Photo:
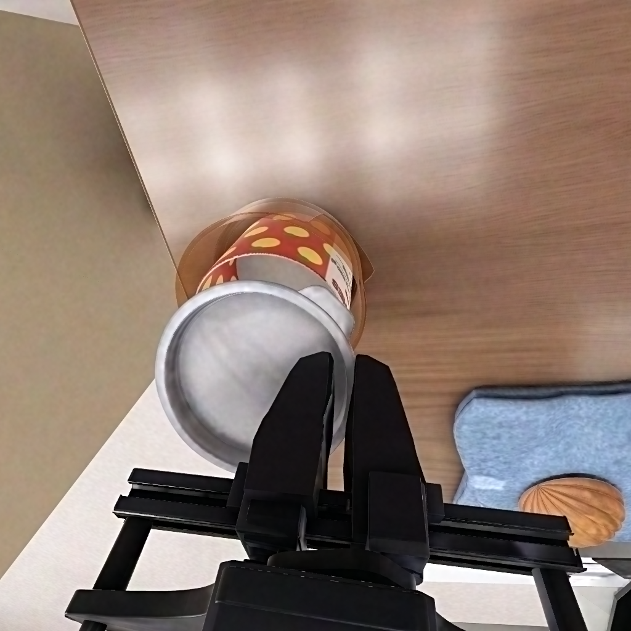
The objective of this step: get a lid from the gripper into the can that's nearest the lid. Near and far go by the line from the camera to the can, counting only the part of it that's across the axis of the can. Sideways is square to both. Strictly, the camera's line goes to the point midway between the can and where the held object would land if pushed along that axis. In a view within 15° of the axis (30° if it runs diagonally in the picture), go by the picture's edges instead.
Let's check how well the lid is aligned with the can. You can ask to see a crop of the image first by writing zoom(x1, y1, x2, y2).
zoom(100, 190, 400, 490)
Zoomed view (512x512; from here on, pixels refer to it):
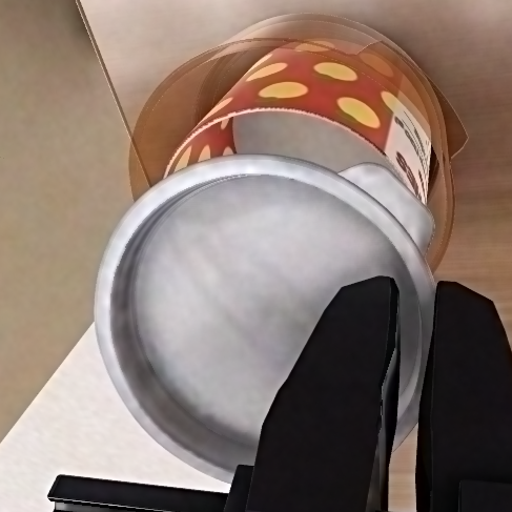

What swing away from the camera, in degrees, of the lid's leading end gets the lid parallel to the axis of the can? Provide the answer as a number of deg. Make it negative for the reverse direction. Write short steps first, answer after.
If it were straight, the lid would be seen about 43° from end-on
It's seen about 27° from end-on
Its back end leans 43 - 27 = 16° towards the camera, so its leading end points away from the camera
=> -16

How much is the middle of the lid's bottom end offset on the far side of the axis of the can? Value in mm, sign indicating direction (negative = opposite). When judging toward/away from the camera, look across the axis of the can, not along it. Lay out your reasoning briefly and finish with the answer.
Leading end at (275, 317), can at (288, 233)
Gap along the axis ≈ 24.3 mm
Pushed straight in, it lands at (301, 249)
Its miss has a component of 9.3 px away from the camera
Scale that way ≈ 3.52 px/mm
Offset = 9.3 / 3.52 = 2.6 mm
=> 2.6

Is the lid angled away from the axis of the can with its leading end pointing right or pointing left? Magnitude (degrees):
7 degrees right
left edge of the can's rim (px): (163, 183)
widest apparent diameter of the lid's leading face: 297 px
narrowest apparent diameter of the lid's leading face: 270 px
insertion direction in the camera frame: [0.12, -0.51, 0.85]
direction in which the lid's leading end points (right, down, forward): [0.12, -0.22, 0.97]
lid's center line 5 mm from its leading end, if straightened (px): (269, 334)
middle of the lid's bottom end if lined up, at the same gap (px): (259, 300)
